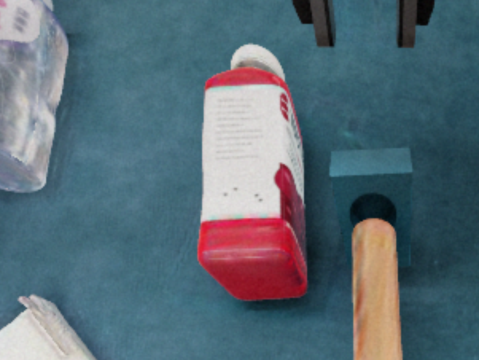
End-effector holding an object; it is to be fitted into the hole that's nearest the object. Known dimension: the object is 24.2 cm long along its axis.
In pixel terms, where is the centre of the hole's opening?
(373, 215)

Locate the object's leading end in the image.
(373, 233)

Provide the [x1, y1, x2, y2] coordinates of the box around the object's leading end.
[352, 217, 395, 246]

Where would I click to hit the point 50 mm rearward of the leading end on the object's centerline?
(376, 307)

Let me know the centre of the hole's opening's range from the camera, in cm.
21.9 cm

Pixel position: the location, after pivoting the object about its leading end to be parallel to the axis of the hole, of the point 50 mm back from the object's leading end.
(376, 296)

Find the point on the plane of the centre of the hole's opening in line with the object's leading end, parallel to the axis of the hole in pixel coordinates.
(373, 218)

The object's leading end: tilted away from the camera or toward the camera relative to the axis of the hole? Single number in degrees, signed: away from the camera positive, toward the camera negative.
-12

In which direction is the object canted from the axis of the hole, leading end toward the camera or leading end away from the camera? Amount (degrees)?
toward, 12°

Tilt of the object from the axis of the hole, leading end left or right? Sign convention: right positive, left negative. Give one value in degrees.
0

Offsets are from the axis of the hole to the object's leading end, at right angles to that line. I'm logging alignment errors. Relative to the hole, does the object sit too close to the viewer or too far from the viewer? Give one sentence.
It sits too far from the viewer.

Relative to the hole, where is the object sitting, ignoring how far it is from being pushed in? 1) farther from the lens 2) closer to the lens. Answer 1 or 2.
1

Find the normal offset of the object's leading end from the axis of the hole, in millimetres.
1.7 mm
